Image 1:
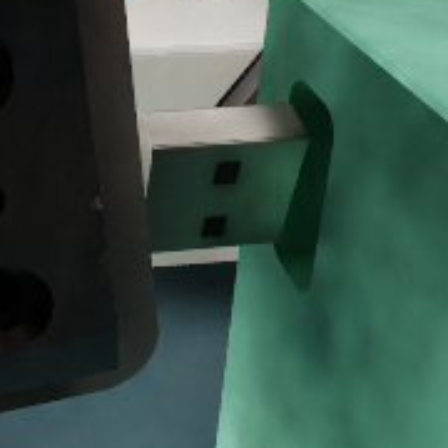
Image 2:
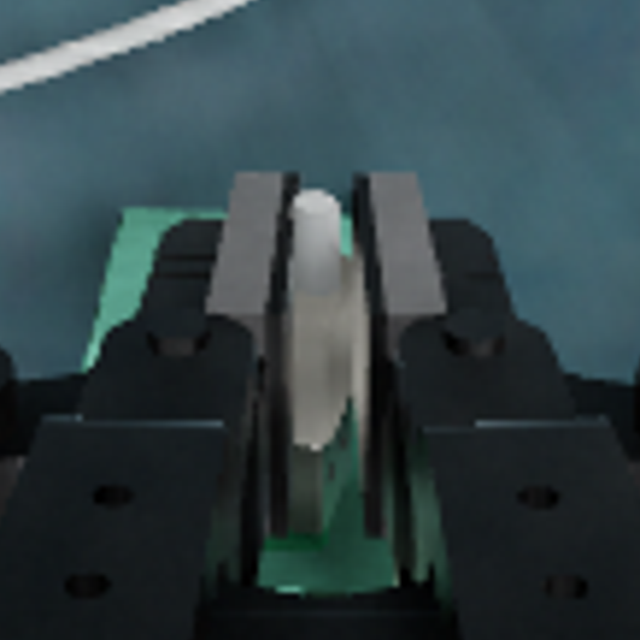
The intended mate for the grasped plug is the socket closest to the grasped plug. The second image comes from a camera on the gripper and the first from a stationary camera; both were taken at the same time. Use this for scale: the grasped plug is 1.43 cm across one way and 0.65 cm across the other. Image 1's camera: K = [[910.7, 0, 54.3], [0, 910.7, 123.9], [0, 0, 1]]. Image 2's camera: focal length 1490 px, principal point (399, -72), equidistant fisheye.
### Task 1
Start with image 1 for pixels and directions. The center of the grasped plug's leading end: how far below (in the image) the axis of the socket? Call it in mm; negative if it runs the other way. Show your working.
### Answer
Leading end at (282, 174), socket at (300, 187)
Gap along the axis ≈ 0.3 mm
Pushed straight in, it lands at (286, 174)
Its miss has a component of 13.9 px up in the image
Scale that way ≈ 12.63 px/mm
Offset = 13.9 / 12.63 = 1.1 mm
=> -1.1
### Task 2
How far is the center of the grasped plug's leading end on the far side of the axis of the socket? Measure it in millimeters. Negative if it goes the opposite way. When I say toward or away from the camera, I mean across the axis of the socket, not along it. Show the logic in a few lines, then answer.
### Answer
Image 1: leading end at (282, 174), socket at (300, 187)
Image 2: leading end at (317, 497), socket at (291, 500)
Let g be the gap along the axis, d the offset away from image 1's camera, and s the offset downward in image 1
s ≈ -1.1 mm
In image 1 it looks 1.3 mm out along the axis: 0.93 g + 0.38 d = 1.3
In image 2 it looks 2.8 mm across the axis (right is positive): 0.87 d - 0.49 s = 2.8
Solving: g = 0.3 mm, d = 2.6 mm
=> 2.6
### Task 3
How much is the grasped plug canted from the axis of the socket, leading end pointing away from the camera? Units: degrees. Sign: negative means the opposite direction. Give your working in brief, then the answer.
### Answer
Leading end at (282, 174)
10 mm back along its center line: (162, 184)
If it were straight, that would be at (162, 181)
The difference has a component of 0.5 px closer to the camera
At about 3.02 px/mm, that's 0.5 / 3.02 = 0.2 mm
Its tail end leans asin(0.2 / 10) = 1° that way, so its leading end points farther from the camera
=> 1
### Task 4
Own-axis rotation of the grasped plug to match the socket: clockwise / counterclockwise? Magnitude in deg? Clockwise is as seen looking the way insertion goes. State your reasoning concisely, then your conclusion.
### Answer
Across its leading end, its midline runs from (273, 155) to (292, 194)
Matched to the socket, that would run from (272, 161) to (293, 188)
So it's rolled about 15° clockwise
=> Counterclockwise, 15 degrees
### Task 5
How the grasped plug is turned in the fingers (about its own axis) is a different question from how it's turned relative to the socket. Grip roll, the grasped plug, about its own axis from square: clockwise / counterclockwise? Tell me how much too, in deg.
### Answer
Clockwise, 16 degrees
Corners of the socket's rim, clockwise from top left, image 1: (293, 70), (337, 116), (307, 305), (269, 245)
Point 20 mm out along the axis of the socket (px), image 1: (45, 203)
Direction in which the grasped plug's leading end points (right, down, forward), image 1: [0.99, -0.07, 0.14]
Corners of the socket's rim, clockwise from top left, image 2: (255, 452), (330, 454), (330, 552), (248, 550)
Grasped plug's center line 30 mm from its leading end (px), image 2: (315, 262)
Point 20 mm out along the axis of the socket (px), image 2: (292, 351)
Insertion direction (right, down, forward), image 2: [-0.04, 0.94, 0.33]
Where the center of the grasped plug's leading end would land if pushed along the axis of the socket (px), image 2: (317, 499)
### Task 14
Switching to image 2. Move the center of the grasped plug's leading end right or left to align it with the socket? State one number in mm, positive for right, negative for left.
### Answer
-2.8
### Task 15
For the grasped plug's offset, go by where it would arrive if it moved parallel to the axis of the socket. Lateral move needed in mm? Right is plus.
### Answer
-2.8 mm
